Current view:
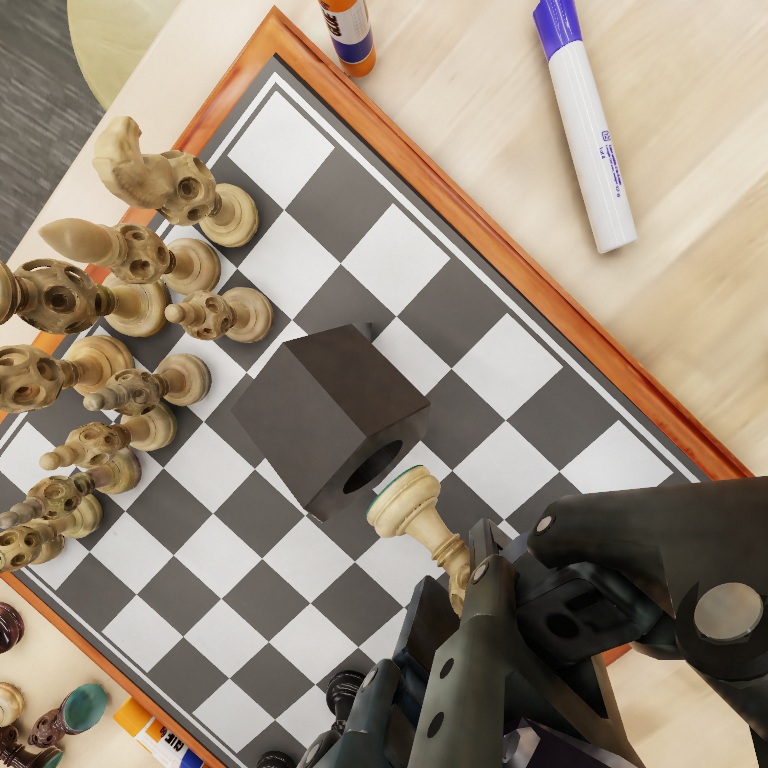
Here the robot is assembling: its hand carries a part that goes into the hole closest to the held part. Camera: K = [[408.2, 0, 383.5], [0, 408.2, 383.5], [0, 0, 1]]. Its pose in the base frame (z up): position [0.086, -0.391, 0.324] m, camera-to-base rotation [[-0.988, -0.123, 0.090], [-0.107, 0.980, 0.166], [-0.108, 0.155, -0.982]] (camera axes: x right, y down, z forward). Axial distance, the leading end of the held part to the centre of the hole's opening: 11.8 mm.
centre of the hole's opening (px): [374, 466]
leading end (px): [395, 491]
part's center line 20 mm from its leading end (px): [434, 536]
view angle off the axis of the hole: 77 degrees
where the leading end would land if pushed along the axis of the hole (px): [373, 466]
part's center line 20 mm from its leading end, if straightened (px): [434, 537]
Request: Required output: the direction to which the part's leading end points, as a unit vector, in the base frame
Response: [0.75, -0.47, -0.47]
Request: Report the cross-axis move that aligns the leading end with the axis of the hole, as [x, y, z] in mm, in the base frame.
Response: [-0.1, 0.3, -0.6]
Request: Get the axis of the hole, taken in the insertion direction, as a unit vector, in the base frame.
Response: [0.76, -0.53, -0.38]
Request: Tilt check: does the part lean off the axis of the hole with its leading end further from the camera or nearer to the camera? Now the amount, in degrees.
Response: 6 degrees further
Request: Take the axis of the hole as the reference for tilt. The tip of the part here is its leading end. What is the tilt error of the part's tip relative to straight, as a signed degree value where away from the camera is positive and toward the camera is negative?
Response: +6°
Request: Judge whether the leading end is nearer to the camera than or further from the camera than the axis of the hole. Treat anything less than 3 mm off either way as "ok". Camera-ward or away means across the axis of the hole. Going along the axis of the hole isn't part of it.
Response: ok
